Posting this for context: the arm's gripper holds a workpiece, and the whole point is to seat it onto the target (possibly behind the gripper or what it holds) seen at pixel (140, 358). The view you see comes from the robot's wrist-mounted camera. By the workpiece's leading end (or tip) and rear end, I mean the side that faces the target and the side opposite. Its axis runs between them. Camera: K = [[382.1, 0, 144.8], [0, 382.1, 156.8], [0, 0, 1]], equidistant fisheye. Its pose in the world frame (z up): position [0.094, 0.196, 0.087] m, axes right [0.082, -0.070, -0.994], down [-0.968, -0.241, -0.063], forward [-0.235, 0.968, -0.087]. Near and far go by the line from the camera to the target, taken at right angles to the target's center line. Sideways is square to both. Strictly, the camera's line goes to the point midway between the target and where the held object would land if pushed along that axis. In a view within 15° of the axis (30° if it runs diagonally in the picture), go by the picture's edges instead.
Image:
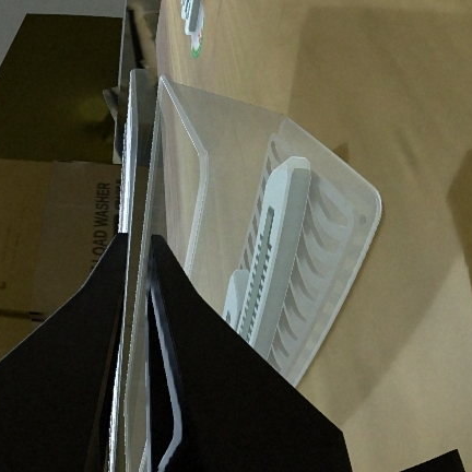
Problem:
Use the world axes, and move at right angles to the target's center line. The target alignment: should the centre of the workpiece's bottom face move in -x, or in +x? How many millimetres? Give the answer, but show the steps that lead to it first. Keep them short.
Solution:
Move down in the image ≈ 6.6 mm, along [-0.73, -0.68, 0.00]
Move away from the camera ≈ -7.4 mm, along [-0.68, 0.73, 0.00]
x: 6.6 × -0.73 + -7.4 × -0.68 = 0.2 mm
=> 0.2 mm +x

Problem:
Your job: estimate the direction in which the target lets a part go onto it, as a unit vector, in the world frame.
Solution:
[0.00, 0.00, -1.00]

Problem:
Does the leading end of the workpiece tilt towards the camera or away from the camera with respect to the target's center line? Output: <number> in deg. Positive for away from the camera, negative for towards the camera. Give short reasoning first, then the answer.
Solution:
If it were straight, the workpiece would be seen about 86° from end-on
It's seen about 87° from end-on
Its rear end leans 87 - 86 = 1° away from the camera, so its leading end points towards the camera
=> -1

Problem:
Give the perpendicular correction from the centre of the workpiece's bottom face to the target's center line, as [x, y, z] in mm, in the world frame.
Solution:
[0.2, -9.9, 0.0]

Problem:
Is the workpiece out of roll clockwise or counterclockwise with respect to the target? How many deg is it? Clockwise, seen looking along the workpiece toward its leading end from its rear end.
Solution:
1 degree counterclockwise

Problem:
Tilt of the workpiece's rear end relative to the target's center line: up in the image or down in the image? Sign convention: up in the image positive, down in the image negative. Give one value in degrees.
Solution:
1

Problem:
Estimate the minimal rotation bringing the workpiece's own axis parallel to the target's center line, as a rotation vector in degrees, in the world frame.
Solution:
[1, 0, 0]

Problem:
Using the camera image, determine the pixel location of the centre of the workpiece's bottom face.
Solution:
[131, 347]

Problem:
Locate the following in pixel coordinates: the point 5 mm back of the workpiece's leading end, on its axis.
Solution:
[122, 346]

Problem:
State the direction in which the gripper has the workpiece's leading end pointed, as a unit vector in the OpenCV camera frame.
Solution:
[1.00, 0.06, 0.06]

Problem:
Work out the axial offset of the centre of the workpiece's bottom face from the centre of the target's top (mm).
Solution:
4.6

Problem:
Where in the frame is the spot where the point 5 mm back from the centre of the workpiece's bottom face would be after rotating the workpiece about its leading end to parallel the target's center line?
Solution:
[122, 347]

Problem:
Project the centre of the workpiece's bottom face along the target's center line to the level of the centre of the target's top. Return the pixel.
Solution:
[139, 347]
